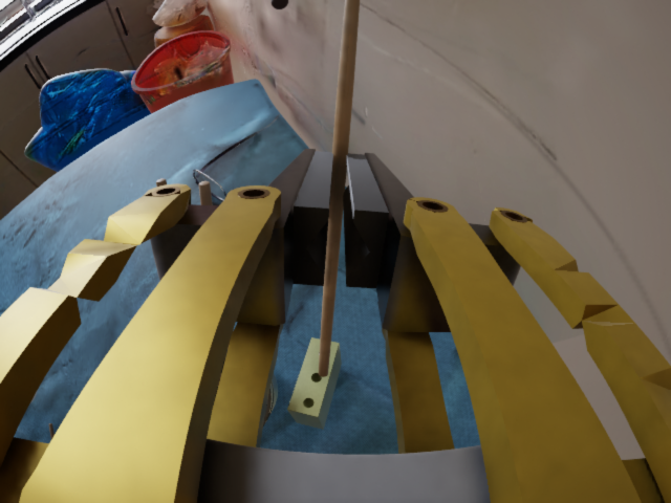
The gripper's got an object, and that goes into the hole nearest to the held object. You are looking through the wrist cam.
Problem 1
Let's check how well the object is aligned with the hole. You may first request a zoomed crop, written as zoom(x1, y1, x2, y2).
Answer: zoom(270, 320, 380, 430)
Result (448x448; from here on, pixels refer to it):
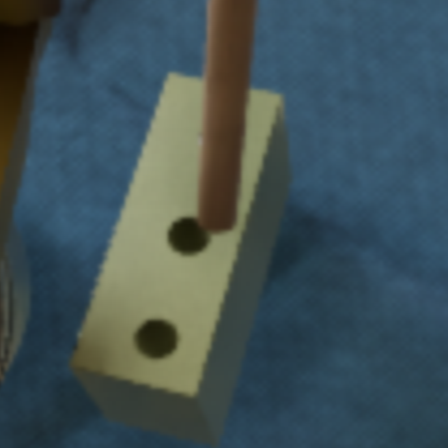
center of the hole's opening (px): (188, 235)
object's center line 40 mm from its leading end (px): (228, 64)
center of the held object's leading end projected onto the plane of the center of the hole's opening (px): (221, 238)

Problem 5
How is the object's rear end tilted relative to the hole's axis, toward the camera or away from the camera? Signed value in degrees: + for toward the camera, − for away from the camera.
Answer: -9.5

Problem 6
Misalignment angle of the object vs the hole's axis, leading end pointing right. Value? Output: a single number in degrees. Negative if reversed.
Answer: -10.3

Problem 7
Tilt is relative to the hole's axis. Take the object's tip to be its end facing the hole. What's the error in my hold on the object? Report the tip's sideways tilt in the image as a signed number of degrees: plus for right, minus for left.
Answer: -10.3°
